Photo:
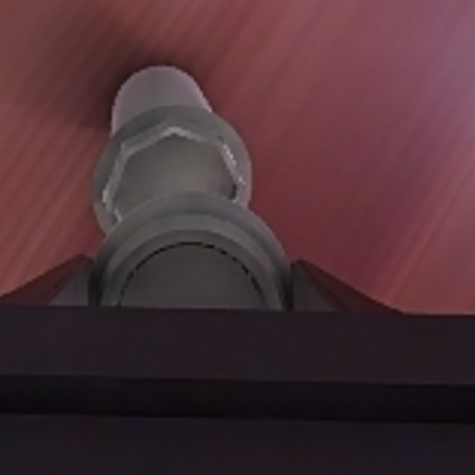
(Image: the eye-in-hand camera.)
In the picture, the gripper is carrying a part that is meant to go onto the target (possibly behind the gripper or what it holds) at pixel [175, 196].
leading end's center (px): (190, 298)
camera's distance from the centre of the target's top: 19.3 cm
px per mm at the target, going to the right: 4.7
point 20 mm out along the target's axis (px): (188, 259)
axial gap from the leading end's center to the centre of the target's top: 32.8 mm
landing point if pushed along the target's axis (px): (169, 188)

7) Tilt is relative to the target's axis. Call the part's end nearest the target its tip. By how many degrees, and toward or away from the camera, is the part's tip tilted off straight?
7 degrees, away from the camera.

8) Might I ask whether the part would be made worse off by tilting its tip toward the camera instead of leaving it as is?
No

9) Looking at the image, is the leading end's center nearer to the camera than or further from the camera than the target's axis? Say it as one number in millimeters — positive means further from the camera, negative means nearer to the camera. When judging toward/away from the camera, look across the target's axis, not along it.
-2.2

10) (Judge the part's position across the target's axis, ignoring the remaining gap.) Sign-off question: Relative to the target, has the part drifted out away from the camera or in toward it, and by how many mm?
In toward the camera, 2.2 mm

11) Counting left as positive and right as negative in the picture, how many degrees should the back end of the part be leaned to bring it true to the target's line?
-7°
